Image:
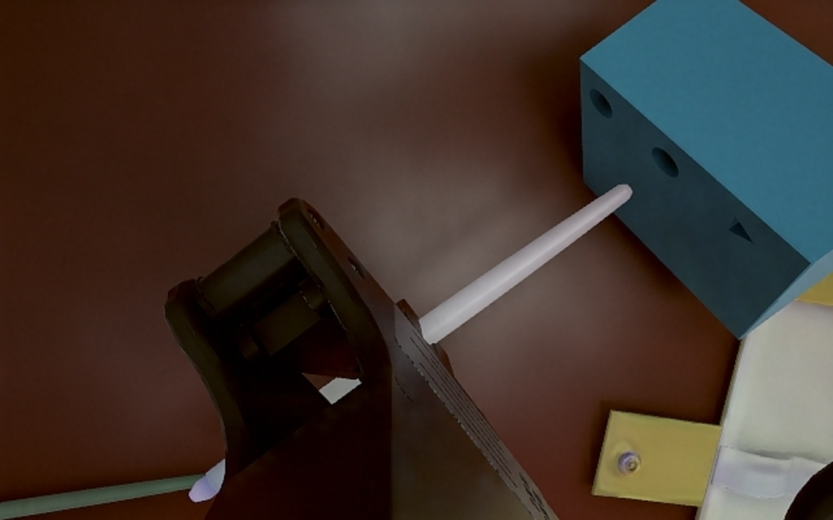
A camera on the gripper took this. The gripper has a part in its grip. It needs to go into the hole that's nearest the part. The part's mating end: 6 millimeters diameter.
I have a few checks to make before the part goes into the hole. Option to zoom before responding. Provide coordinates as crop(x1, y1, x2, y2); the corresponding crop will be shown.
crop(520, 60, 750, 290)
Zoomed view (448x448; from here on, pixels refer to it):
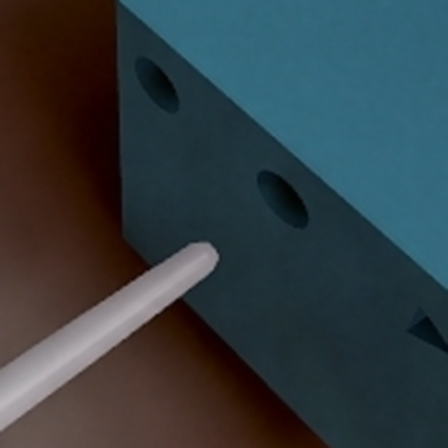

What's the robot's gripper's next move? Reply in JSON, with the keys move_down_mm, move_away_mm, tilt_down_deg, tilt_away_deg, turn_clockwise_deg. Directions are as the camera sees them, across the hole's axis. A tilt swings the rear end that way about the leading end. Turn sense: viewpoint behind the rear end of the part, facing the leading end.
{"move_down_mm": 0.1, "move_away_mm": -8.0, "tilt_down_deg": 1, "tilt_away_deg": -6, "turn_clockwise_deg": 0}

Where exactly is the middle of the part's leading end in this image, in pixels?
[212, 250]

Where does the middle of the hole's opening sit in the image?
[282, 199]

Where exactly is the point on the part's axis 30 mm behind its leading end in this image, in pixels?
[20, 385]

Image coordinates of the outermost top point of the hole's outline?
[259, 171]

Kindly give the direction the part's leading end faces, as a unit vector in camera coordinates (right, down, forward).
[0.80, -0.59, -0.11]

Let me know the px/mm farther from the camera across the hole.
3.4

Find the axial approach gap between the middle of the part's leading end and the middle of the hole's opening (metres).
0.0078 m

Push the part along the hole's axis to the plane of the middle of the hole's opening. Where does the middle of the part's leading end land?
[260, 214]

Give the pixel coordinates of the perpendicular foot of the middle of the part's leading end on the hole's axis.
[231, 237]

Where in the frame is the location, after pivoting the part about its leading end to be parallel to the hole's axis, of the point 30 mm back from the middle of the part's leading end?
[25, 387]

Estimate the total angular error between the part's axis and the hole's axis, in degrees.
6 deg
